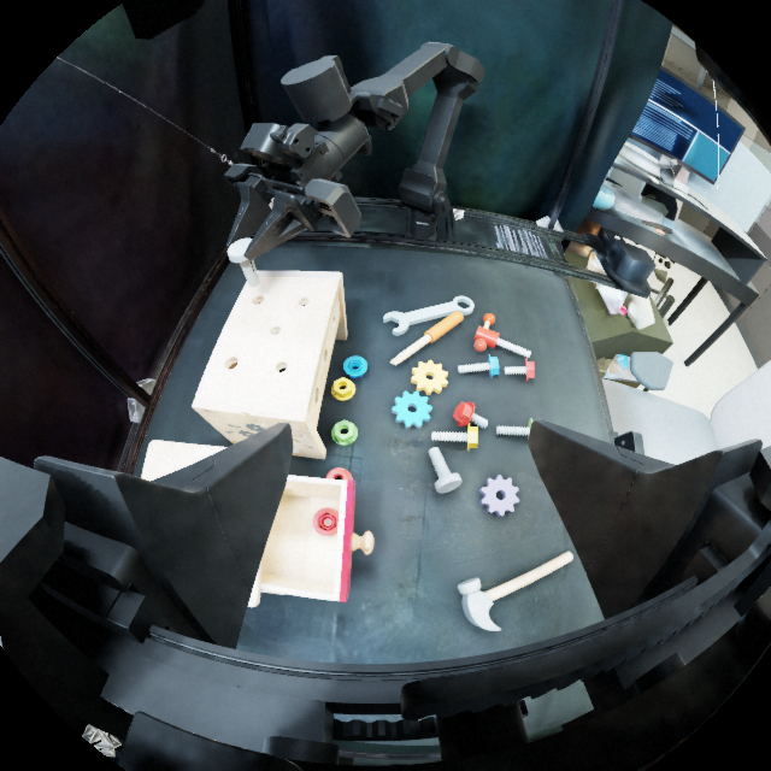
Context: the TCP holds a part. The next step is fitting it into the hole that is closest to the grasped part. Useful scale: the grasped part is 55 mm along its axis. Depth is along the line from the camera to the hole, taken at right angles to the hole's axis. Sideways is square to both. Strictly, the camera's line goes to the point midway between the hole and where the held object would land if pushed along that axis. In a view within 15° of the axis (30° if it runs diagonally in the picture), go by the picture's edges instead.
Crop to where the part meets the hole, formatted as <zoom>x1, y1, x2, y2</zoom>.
<zoom>210, 210, 340, 340</zoom>
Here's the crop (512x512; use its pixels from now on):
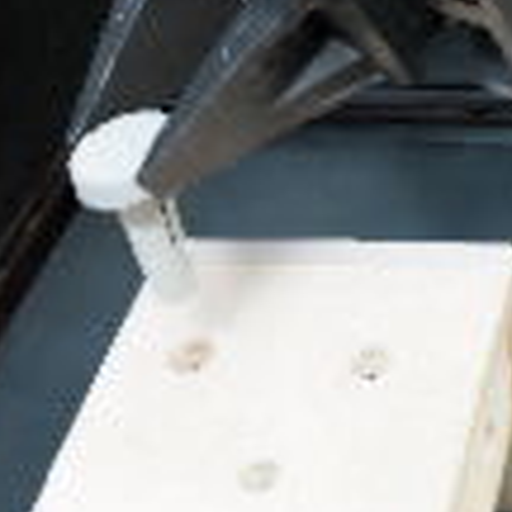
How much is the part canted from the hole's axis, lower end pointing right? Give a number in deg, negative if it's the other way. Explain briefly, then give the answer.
Lower end at (176, 289)
50 mm back along its center line: (128, 158)
If it were straight, that would be at (132, 157)
The difference has a component of 3.7 px left
At about 3.64 px/mm, that's 3.7 / 3.64 = 1.0 mm
Its top leans asin(1.0 / 50) = 1° that way, so its lower end points right
So: 1
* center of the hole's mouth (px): (190, 354)
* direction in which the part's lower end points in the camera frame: [-0.01, 0.50, 0.87]
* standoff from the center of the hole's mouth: 25.7 mm
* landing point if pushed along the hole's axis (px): (198, 349)
